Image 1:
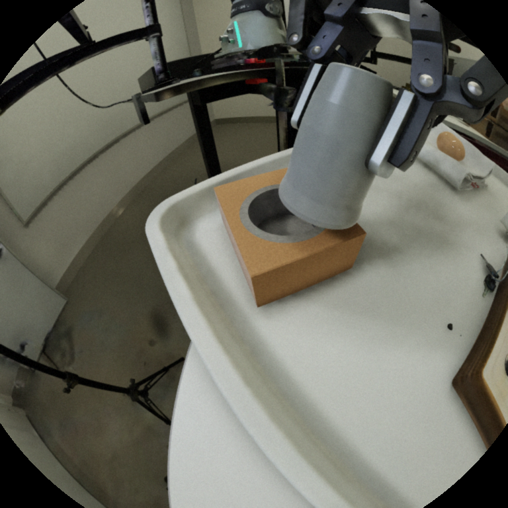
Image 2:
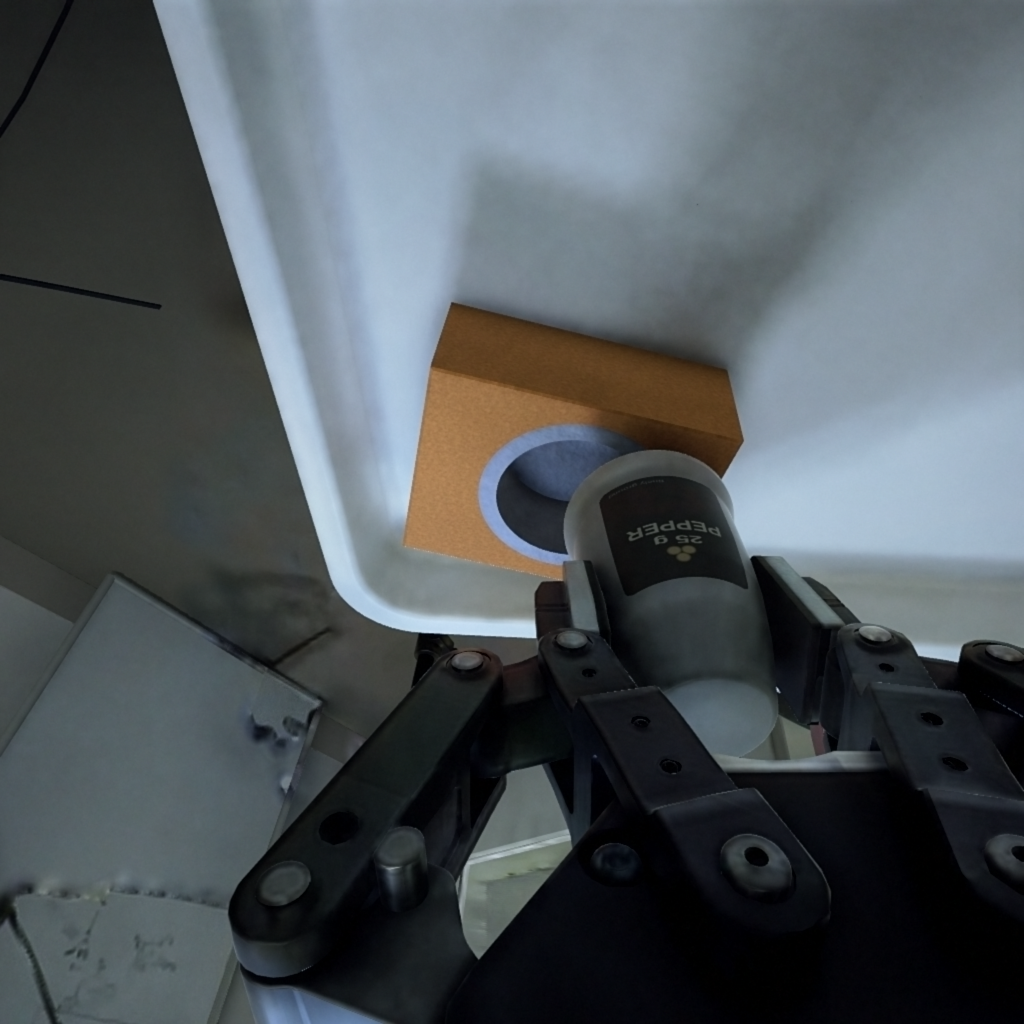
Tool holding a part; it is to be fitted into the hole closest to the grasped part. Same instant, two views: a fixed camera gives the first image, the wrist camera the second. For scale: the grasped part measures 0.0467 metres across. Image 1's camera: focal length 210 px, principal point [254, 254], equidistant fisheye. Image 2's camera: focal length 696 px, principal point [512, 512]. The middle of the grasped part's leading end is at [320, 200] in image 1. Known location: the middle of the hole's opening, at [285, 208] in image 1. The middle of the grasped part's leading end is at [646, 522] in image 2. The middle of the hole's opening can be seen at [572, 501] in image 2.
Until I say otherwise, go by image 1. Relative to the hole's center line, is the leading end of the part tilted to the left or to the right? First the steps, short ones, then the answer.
Leading end at [320, 200]
50 mm back along its center line: [349, 112]
If it were straight, that would be at [328, 109]
The difference has a component of 22.8 px to the right
At about 2.3 px/mm, that's 22.8 / 2.3 = 9.9 mm
Its rear end leans asin(9.9 / 50) = 11° that way, so its leading end points to the left
Answer: Left
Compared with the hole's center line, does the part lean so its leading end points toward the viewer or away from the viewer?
Toward
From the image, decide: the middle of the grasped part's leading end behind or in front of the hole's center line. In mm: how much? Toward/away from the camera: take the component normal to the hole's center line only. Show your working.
Image 1: leading end at [320, 200], hole at [285, 208]
Image 2: leading end at [646, 522], hole at [572, 501]
Let g be the gap along the axis, d the offset away from image 1's camera, and s the offset to the right in image 1
s ≈ 20.0 mm
In image 1 it looks 4.7 mm out along the axis: 0.77 g + 0.63 d - 0.06 s = 4.7
In image 2 it looks 4.8 mm out along the axis: 0.68 g - 0.52 d - 0.51 s = 4.8
Solving: g = 15.1 mm, d = -9.1 mm
Answer: In front, 9.1 mm
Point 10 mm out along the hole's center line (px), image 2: [571, 525]
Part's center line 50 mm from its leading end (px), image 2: [684, 651]
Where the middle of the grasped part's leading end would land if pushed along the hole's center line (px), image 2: [644, 486]
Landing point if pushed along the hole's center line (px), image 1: [317, 220]
